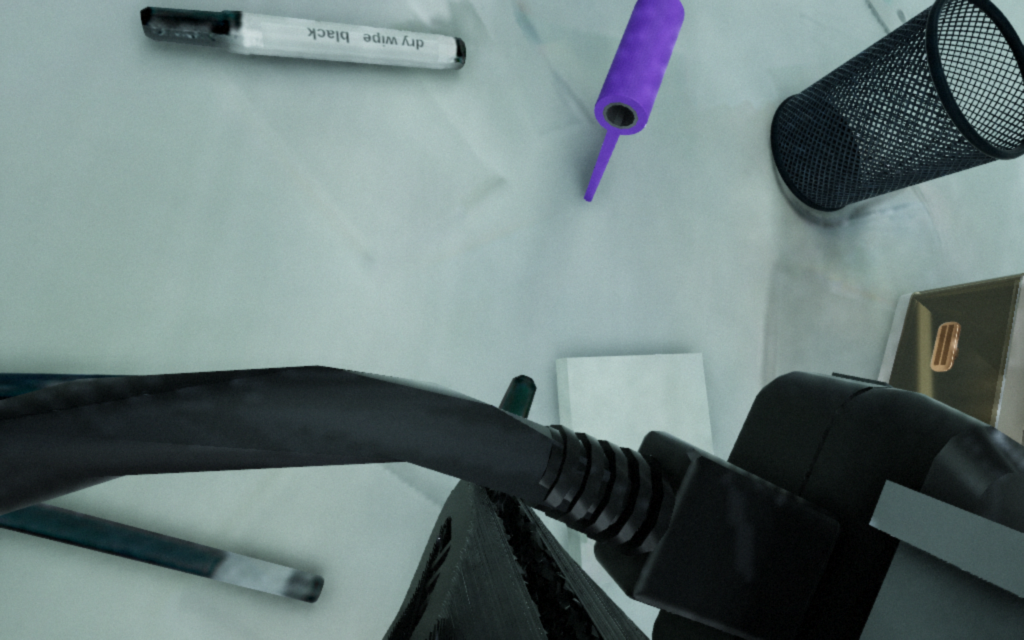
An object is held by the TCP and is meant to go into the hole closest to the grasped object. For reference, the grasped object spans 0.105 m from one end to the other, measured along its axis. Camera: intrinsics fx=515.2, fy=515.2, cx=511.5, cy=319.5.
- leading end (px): (526, 377)
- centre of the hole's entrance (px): (620, 116)
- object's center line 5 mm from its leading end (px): (521, 392)
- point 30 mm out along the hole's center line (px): (596, 178)
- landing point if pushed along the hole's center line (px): (628, 106)
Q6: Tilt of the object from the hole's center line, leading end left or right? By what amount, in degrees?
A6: 1 degree right
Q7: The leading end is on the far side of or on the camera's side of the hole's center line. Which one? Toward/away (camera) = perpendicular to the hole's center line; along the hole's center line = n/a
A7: camera's side
